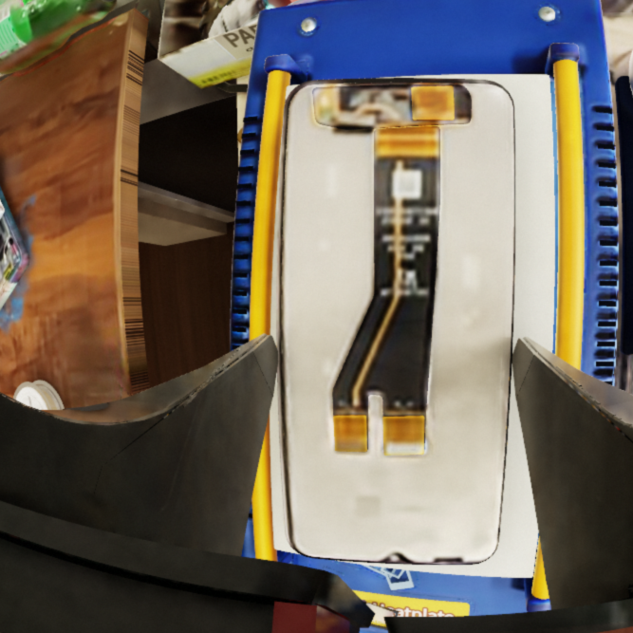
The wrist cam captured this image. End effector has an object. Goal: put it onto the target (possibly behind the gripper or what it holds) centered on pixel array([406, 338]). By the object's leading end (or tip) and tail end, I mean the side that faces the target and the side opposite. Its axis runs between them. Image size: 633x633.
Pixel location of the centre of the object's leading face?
(393, 334)
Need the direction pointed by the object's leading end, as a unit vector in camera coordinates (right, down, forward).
[0.00, -0.02, 1.00]
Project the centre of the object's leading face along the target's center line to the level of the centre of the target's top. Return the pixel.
(410, 328)
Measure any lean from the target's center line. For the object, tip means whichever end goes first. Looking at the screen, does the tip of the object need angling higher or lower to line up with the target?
Lower
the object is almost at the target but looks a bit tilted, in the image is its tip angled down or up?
its tip is angled up.
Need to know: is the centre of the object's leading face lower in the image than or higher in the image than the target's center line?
higher
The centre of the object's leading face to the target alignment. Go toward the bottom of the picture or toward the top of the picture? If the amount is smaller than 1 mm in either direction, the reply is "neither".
down
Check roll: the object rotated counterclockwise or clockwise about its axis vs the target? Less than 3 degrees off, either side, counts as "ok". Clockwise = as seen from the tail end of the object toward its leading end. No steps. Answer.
ok
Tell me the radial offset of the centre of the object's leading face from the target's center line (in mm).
4.3 mm
